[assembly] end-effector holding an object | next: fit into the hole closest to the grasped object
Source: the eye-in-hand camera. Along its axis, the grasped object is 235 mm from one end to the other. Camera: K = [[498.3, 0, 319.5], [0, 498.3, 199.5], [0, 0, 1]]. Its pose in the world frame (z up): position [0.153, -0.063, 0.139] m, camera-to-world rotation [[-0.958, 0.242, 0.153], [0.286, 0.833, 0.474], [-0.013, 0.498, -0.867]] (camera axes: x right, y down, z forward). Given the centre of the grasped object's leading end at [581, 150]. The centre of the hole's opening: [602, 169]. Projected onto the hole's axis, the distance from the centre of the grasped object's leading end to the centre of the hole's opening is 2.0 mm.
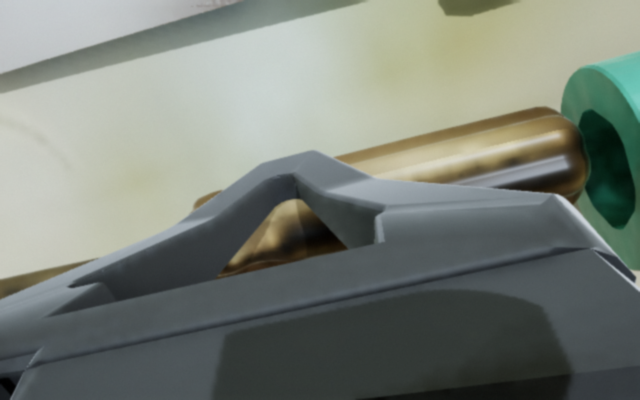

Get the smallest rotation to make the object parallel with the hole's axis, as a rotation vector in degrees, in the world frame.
[0, 0, 0]
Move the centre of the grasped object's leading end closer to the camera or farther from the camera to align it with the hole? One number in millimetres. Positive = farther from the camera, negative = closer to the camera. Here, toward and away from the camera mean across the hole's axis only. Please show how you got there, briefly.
Leading end at [581, 150], hole at [602, 169]
Gap along the axis ≈ 2.0 mm
Pushed straight in, it lands at [591, 148]
Its miss has a component of 4.3 px farther from the camera
Scale that way ≈ 1.95 px/mm
Offset = 4.3 / 1.95 = 2.2 mm
So: -2.2
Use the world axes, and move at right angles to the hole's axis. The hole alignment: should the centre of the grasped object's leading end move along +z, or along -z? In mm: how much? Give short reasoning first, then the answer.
Move down in the image ≈ 4.7 mm, along [0.00, 0.85, 0.52]
Move farther from the camera ≈ -2.2 mm, along [0.00, 0.52, -0.85]
z: 4.7 × 0.52 + -2.2 × -0.85 = 4.3 mm
So: +z, 4.3 mm
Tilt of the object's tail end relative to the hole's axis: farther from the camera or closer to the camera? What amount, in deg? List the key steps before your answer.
Leading end at [581, 150]
50 mm back along its center line: [348, 207]
If it were straight, that would be at [348, 208]
The difference has a component of 0.1 px closer to the camera
At about 0.47 px/mm, that's 0.1 / 0.47 = 0.2 mm
Its tail end leans asin(0.2 / 50) = 0° that way
So: 0°
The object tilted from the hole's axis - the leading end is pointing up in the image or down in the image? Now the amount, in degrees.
0°
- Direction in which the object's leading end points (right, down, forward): [0.96, -0.24, -0.15]
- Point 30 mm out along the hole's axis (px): [453, 205]
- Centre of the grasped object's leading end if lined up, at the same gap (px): [591, 171]
